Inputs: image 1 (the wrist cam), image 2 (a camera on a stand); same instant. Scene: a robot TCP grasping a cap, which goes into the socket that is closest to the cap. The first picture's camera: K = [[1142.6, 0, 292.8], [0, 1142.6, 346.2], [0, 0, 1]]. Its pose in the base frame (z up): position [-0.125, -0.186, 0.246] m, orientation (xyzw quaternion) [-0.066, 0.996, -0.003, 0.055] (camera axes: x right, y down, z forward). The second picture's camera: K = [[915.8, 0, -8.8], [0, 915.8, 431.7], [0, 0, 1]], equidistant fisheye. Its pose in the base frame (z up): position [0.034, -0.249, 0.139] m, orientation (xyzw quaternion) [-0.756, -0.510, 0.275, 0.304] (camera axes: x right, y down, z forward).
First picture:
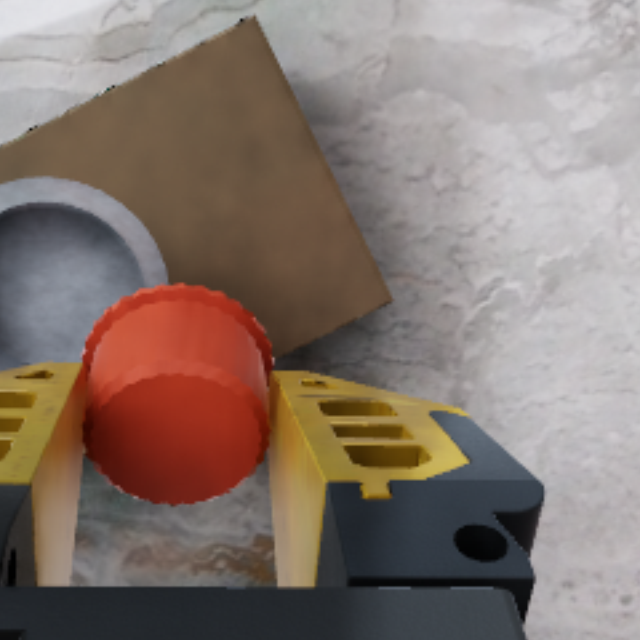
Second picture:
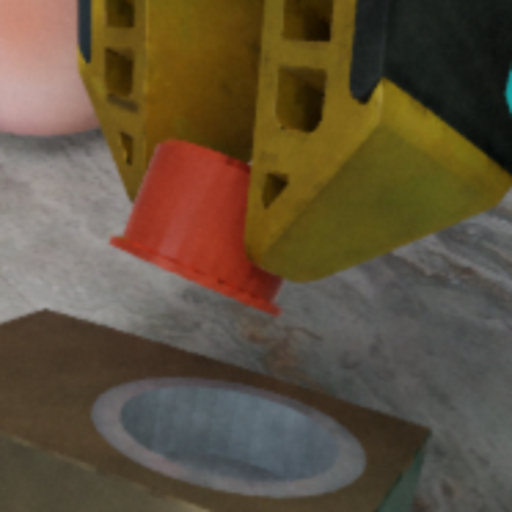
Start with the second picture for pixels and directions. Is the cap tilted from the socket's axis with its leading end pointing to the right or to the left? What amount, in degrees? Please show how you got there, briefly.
Leading end at [194, 279]
20 mm back along its center line: [237, 175]
If it were straight, that would be at [210, 167]
The difference has a component of 27.5 px to the right
At about 5.78 px/mm, that's 27.5 / 5.78 = 4.8 mm
Its tail end leans asin(4.8 / 20) = 14° that way, so its leading end points to the left
Final answer: 14 degrees left

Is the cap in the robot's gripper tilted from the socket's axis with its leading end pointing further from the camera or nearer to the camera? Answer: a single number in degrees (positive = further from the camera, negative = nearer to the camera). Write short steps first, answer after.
If it were straight, the cap would be seen about 77° from end-on
It's seen about 89° from end-on
Its tail end leans 89 - 77 = 12° further from the camera, so its leading end points nearer to the camera
Final answer: -12

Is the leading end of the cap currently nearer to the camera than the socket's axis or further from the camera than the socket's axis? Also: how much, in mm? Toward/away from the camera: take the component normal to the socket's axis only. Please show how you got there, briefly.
The second picture: leading end at [194, 279], socket at [230, 429]
The first picture: leading end at [178, 364], socket at [48, 297]
Let g be the gap along the axis, d the offset away from the second picture's camera, and s the offset to the right in the second picture
s ≈ -10.0 mm
In the second picture it looks 24.6 mm out along the axis: 0.93 g + 0.38 d + 0.01 s = 24.6
In the first picture it looks 24.6 mm across the axis (right is positive): 0.98 d - 0.22 s = 24.6
Solving: g = 17.2 mm, d = 22.9 mm
Final answer: 22.9 mm further
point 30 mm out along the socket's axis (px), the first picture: [25, 342]
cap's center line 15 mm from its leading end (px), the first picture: [177, 418]
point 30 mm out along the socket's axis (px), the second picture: [263, 243]
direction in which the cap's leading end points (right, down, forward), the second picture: [-0.36, 0.90, 0.26]
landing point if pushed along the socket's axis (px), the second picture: [180, 371]
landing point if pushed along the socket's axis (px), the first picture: [179, 337]

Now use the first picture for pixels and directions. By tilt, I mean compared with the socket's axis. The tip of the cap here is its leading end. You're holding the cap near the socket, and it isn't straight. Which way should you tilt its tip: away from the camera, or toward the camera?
away

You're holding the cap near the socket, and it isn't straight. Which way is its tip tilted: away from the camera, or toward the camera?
toward
